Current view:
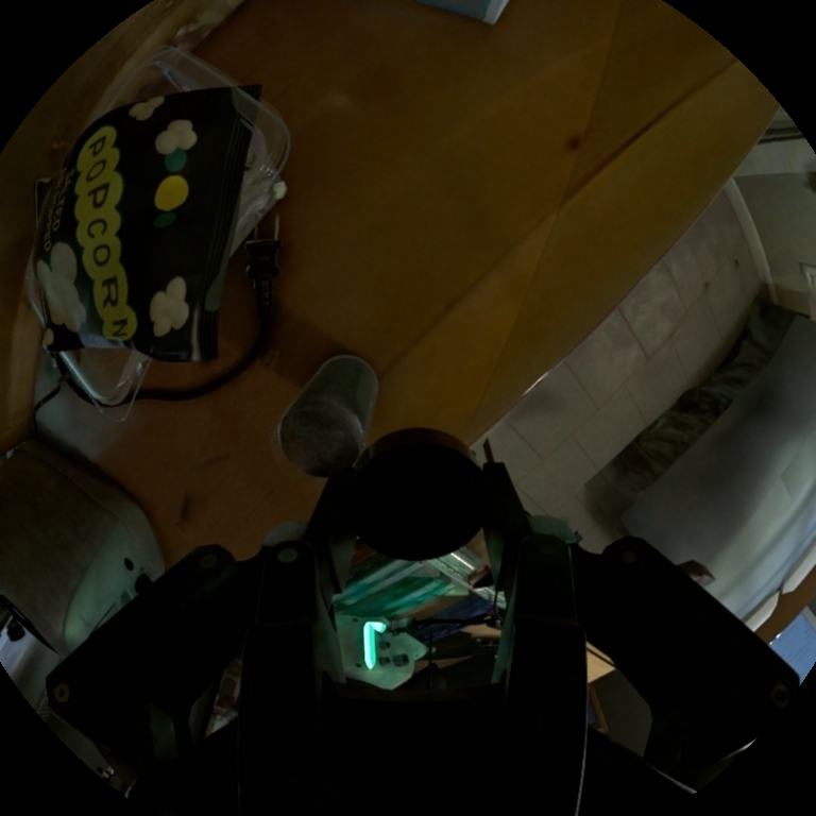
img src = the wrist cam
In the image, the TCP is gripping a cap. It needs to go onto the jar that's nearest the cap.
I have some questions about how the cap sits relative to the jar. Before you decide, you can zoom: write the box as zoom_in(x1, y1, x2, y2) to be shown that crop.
zoom_in(120, 250, 540, 670)
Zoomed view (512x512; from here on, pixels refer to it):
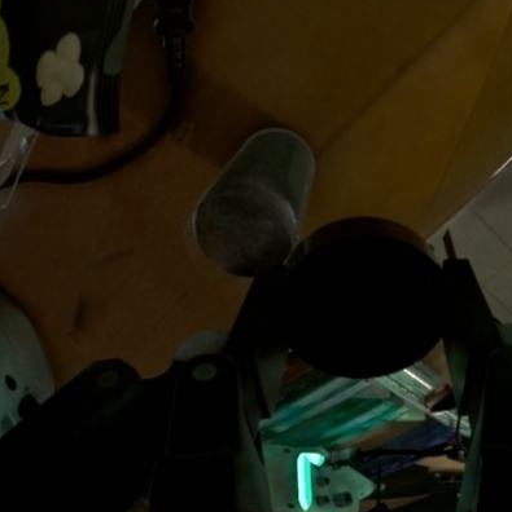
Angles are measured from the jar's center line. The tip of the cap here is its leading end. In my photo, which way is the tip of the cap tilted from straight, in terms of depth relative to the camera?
Away from the camera
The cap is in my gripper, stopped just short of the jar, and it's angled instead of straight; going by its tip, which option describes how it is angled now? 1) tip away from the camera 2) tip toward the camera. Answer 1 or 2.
1
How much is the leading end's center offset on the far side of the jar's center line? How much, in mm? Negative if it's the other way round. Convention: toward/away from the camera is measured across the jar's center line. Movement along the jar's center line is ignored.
-12.8
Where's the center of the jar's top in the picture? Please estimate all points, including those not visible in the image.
(242, 236)
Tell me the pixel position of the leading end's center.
(362, 290)
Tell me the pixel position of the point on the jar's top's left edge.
(194, 224)
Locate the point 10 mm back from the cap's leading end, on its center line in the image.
(364, 311)
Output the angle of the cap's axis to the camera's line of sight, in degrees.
32 deg
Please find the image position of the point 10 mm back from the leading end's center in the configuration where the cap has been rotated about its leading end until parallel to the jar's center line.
(363, 313)
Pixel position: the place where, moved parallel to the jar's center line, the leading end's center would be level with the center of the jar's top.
(358, 230)
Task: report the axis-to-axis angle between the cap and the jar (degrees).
5 deg
